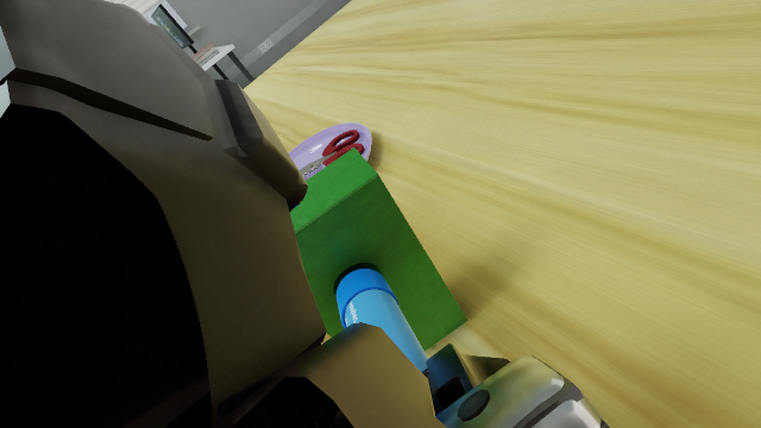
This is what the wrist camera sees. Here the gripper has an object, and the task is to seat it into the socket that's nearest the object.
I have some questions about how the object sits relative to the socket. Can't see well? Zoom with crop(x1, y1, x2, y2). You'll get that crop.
crop(290, 230, 430, 370)
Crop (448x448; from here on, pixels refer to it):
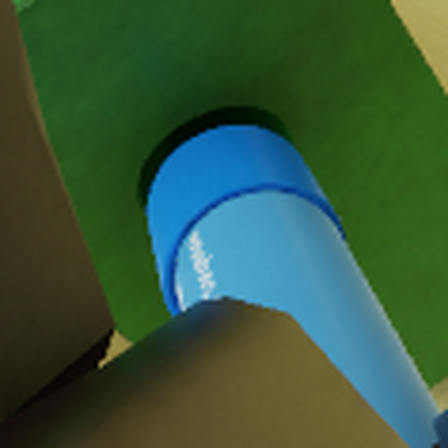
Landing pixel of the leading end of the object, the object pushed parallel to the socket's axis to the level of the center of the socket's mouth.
(206, 150)
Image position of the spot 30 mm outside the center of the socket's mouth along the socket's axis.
(281, 305)
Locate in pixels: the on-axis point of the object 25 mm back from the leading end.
(264, 286)
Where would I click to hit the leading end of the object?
(229, 200)
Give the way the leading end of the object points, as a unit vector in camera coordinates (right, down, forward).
[-0.24, -0.25, 0.94]
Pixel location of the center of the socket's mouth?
(217, 171)
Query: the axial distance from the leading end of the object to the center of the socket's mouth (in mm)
12.2 mm
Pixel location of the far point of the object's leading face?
(260, 265)
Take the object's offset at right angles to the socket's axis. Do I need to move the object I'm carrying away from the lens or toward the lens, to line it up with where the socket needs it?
I need to move it away from the lens.
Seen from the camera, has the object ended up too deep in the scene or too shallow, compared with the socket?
Too shallow
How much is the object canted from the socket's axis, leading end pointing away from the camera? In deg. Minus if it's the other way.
+18
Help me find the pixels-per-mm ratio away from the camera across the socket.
4.1
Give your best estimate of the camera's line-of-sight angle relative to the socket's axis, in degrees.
47°
